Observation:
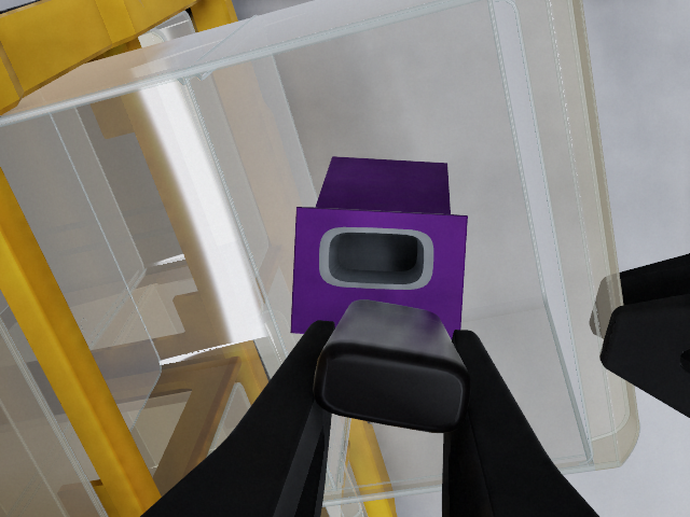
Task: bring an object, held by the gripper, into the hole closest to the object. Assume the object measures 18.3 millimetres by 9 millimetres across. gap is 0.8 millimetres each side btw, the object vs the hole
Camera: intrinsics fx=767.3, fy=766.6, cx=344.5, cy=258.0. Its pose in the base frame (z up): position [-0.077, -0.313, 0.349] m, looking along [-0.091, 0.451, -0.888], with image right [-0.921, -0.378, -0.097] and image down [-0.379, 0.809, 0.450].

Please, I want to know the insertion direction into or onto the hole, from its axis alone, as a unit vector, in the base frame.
[-0.12, 0.38, -0.92]
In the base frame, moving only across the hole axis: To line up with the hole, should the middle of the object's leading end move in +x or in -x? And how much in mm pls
+x, 7.8 mm
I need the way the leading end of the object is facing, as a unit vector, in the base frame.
[-0.14, 0.40, -0.91]
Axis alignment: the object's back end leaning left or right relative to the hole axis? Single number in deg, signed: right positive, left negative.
-1
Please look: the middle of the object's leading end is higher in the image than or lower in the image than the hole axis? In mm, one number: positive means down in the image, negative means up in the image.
12.1
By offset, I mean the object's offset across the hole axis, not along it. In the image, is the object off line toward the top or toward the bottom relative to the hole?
Toward the bottom
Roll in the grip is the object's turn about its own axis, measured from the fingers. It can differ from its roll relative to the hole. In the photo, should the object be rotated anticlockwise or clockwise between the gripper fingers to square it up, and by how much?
It should be rotated 7° anticlockwise between the fingers.
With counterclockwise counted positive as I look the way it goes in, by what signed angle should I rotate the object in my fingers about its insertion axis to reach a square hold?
7°
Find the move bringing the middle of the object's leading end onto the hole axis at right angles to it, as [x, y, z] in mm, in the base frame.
[7.8, -8.8, -4.6]
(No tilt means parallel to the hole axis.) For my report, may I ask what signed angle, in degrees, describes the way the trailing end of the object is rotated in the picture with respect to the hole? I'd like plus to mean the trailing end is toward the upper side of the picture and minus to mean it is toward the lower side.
+2°
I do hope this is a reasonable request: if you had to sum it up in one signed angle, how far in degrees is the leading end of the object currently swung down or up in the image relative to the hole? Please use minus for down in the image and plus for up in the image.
-2°
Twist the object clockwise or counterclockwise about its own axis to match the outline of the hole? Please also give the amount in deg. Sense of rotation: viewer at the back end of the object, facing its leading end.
Counterclockwise, 7 degrees
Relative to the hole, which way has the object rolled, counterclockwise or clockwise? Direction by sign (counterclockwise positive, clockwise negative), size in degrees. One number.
-7
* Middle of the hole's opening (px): (376, 258)
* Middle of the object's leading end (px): (392, 326)
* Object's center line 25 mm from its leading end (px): (392, 346)
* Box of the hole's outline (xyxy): [328, 232, 423, 284]
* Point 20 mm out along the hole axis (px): (374, 265)
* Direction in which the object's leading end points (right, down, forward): [0.06, -0.04, 1.00]
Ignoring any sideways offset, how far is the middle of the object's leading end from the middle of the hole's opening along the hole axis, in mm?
Can't tell exactly from nearly end-on: about 5 to 22 mm. A look from the side would help.
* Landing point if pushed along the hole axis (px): (392, 316)
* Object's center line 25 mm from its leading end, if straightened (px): (393, 350)
